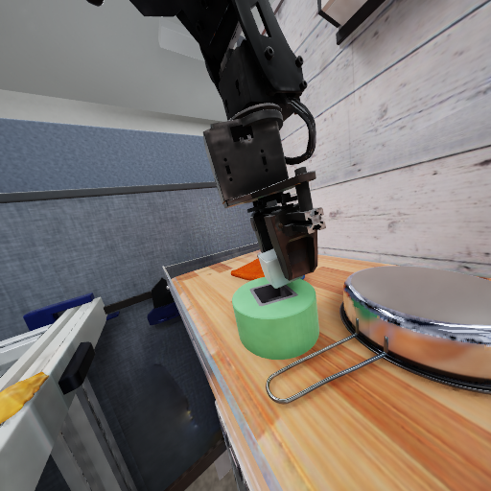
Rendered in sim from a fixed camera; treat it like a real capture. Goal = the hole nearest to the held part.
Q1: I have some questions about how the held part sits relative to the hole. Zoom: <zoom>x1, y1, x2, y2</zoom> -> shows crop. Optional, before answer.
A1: <zoom>210, 220, 330, 340</zoom>
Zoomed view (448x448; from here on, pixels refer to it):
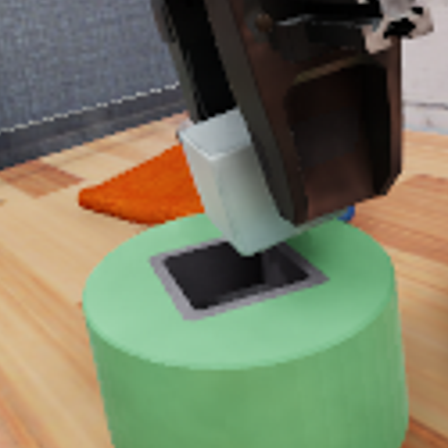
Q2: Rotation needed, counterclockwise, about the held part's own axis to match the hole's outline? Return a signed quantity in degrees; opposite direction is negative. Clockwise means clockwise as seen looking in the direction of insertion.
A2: 1.7
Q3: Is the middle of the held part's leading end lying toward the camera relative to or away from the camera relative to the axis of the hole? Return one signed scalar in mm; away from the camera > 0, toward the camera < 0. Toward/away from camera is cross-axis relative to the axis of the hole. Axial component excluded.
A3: 2.1
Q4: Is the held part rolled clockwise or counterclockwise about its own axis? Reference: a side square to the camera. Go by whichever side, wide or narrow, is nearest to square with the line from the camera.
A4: counterclockwise
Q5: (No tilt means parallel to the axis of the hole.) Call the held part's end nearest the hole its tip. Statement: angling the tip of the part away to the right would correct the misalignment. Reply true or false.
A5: false
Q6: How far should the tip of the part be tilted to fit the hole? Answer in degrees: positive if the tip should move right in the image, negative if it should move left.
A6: -9.2°
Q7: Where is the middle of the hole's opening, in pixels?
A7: [230, 267]
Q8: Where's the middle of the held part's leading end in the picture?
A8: [273, 215]
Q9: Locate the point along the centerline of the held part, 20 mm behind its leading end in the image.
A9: [247, 136]
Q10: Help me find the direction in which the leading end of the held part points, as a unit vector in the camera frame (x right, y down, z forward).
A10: [0.33, 0.92, 0.23]
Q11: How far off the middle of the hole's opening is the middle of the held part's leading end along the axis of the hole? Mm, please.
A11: 10.6 mm
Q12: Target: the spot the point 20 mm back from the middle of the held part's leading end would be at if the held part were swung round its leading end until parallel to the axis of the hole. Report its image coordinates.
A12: [262, 131]
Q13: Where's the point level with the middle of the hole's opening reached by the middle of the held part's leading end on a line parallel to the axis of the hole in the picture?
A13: [279, 258]
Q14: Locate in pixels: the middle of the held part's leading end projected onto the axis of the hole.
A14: [224, 225]
